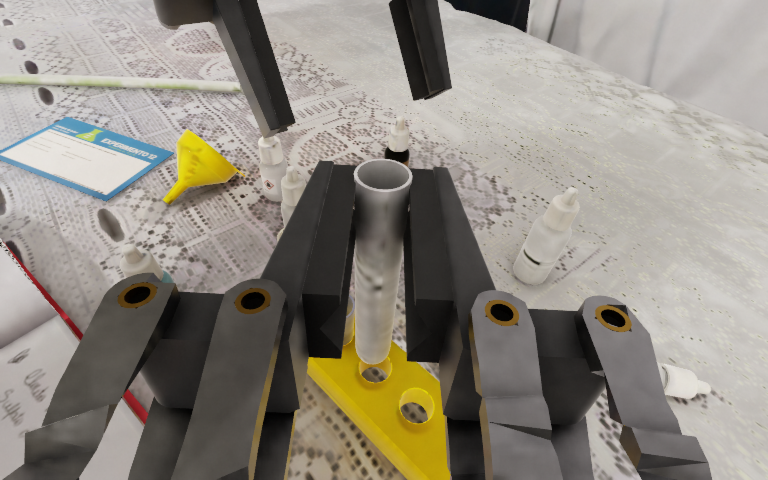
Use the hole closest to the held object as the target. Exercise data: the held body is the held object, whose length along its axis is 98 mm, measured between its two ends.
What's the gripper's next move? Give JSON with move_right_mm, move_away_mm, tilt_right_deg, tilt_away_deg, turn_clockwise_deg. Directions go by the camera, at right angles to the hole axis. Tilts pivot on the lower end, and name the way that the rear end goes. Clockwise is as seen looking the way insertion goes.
{"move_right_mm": 2.0, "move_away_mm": 2.6, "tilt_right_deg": 1, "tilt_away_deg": -4, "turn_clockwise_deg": 0}

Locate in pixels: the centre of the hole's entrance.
x=375, y=366

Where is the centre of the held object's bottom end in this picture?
x=372, y=352

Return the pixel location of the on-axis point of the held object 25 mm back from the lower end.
x=374, y=321

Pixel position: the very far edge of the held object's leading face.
x=373, y=340

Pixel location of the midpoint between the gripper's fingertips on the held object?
x=381, y=199

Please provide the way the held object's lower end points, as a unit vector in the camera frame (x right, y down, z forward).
[-0.05, 0.72, 0.69]

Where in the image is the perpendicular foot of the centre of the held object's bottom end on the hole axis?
x=377, y=348

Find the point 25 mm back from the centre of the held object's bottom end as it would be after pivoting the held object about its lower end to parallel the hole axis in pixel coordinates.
x=374, y=324

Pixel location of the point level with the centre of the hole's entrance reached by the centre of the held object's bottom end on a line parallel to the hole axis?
x=370, y=371

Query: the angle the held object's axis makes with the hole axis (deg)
4
